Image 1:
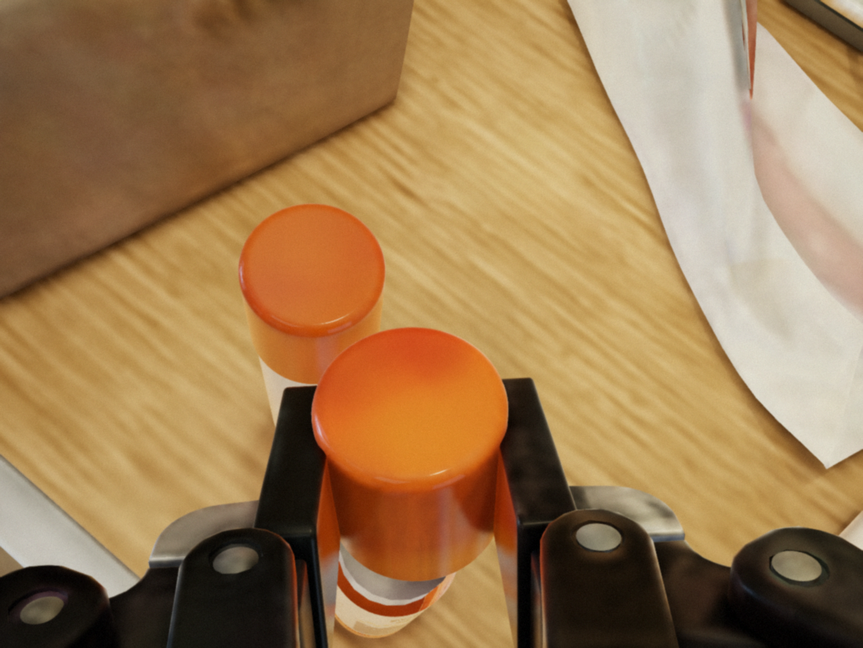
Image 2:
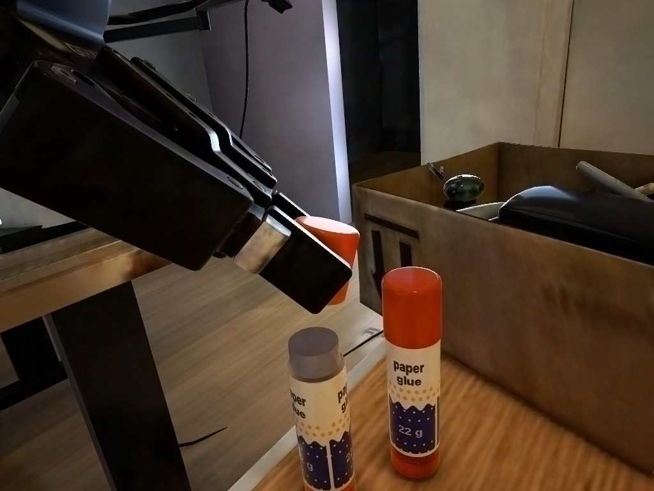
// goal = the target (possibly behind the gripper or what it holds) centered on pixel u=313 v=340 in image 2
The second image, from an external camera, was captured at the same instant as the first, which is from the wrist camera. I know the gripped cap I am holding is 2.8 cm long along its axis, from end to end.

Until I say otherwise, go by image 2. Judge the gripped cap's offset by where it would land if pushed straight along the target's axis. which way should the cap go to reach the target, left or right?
left

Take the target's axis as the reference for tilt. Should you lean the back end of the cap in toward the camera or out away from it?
toward

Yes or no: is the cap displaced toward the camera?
Yes

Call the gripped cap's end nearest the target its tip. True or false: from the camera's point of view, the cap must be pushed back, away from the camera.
True

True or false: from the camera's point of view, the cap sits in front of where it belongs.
True

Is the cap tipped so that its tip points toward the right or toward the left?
Its tip points toward the left.
